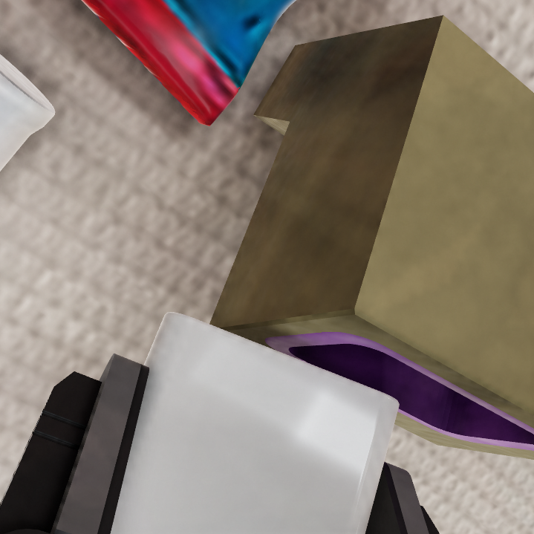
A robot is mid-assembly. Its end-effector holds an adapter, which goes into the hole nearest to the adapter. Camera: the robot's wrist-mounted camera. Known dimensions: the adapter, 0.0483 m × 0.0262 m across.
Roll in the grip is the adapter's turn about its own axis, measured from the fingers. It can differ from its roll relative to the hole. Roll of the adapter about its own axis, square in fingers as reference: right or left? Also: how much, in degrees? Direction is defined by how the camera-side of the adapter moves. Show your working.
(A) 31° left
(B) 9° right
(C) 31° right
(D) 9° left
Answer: Across its leading end, its midline runs from x=164, y=317 to x=382, y=403
Square in the fingers, that would run from x=166, y=315 to x=374, y=403
So it's rolled about 9° left
=> D
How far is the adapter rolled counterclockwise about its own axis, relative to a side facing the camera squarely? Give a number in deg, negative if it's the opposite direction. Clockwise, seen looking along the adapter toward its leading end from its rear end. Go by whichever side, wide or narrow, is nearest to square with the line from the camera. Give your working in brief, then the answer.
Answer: Across its leading end, its midline runs from x=164, y=317 to x=382, y=403
Square to the camera, that would run from x=165, y=321 to x=388, y=402
So it's rolled about 10° clockwise
=> -10
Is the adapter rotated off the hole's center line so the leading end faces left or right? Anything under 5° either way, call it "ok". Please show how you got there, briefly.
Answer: Leading end at x=274, y=361
30 mm back along its center line: x=223, y=511
If it were straight, that would be at x=222, y=512
The difference has a component of 0.6 px left
At about 5.33 px/mm, that's 0.6 / 5.33 = 0.1 mm
Its rear end leans asin(0.1 / 30) = 0° that way
=> ok
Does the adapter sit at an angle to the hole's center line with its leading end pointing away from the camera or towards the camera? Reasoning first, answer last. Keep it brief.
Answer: Leading end at x=274, y=361
30 mm back along its center line: x=223, y=511
If it were straight, that would be at x=222, y=512
The difference has a component of 1.1 px away from the camera
At about 0.67 px/mm, that's 1.1 / 0.67 = 1.6 mm
Its rear end leans asin(1.6 / 30) = 3° that way, so its leading end points towards the camera
=> towards
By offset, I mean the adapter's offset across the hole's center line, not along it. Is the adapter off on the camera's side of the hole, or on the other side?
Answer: the camera's side
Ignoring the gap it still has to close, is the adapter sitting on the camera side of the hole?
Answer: Yes
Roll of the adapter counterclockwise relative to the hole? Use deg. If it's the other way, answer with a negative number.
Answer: 18
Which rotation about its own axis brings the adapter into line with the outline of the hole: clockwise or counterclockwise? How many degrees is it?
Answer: clockwise, 18°
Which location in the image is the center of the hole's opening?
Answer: x=414, y=396
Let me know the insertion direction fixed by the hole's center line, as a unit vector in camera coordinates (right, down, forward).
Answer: [0.34, -0.87, 0.36]
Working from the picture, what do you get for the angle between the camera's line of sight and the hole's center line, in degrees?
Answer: 77°
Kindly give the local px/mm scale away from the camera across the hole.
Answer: 1.2
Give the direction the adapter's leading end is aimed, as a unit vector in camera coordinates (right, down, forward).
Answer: [0.34, -0.89, 0.31]
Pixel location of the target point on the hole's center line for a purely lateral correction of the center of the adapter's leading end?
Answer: x=410, y=410
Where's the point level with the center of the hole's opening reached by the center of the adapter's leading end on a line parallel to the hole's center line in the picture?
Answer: x=279, y=347
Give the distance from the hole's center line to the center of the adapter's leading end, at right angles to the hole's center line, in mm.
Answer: 28.7 mm
